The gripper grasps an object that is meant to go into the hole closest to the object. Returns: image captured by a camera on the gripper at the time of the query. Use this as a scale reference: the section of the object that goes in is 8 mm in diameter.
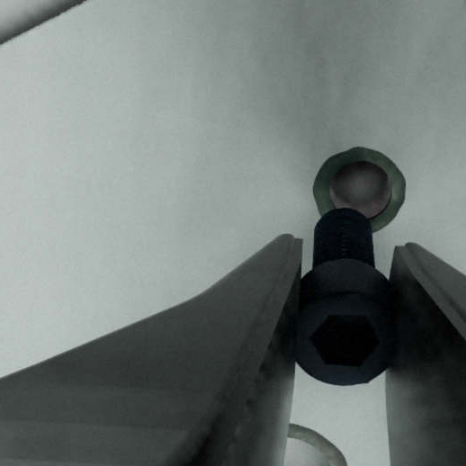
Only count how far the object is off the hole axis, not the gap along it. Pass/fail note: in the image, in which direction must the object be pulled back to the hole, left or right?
Right
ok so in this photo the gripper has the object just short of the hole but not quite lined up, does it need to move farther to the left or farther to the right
farther to the right
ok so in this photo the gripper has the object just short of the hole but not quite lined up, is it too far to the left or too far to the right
too far to the left
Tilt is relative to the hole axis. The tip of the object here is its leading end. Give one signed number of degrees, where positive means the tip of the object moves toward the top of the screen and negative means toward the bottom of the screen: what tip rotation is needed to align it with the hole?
-9
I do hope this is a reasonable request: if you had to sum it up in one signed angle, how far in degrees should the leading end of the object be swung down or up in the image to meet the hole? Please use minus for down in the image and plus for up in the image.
-9°
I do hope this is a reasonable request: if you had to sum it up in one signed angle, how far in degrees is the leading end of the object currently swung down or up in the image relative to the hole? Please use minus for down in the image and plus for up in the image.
+9°
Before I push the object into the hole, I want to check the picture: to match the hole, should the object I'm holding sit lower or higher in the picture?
higher
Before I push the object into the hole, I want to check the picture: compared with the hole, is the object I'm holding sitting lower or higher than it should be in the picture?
lower
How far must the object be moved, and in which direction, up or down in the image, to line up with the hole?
4 mm up
